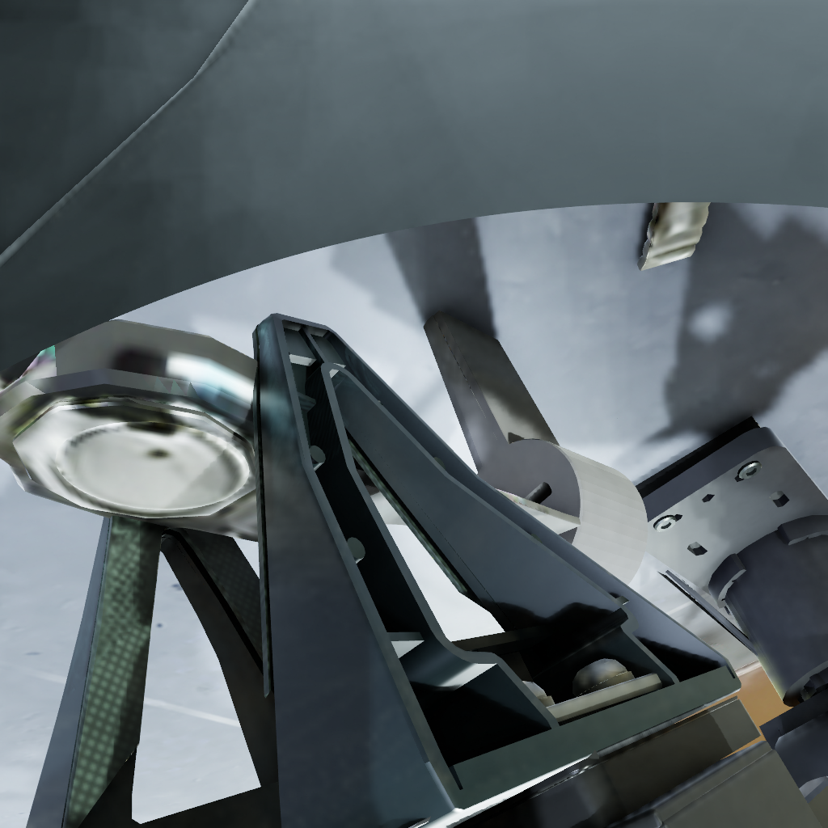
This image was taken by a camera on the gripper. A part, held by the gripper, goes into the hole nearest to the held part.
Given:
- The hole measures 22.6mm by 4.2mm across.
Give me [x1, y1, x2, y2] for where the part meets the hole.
[320, 310, 790, 780]
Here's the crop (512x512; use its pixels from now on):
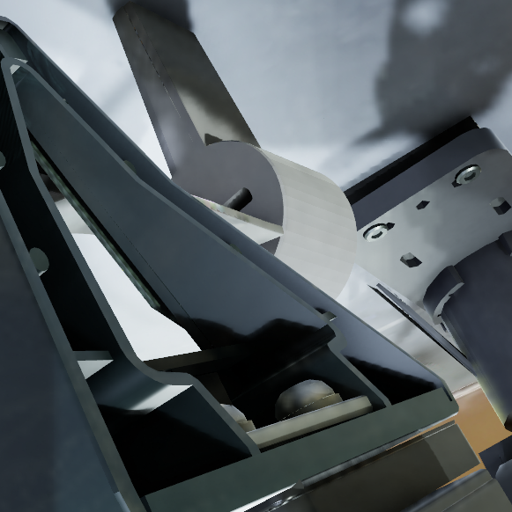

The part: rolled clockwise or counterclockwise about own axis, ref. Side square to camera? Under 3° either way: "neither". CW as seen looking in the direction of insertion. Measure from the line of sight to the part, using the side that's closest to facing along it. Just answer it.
Counterclockwise

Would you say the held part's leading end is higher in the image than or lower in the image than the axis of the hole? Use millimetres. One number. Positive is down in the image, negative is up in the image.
+3.1

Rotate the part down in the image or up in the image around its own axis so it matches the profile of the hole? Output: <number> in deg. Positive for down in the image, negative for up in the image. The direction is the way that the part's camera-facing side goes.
-16

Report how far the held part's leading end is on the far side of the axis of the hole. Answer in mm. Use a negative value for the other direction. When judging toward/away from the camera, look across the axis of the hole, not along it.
-11.2

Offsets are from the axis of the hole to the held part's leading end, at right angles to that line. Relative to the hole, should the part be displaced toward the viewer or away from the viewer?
Away from the viewer
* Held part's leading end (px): [245, 246]
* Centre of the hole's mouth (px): [214, 222]
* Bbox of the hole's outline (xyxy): [178, 184, 253, 258]
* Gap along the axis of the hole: 0.8 mm
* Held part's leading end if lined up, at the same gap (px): [212, 221]
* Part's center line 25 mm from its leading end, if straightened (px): [164, 222]
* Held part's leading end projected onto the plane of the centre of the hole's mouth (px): [247, 247]
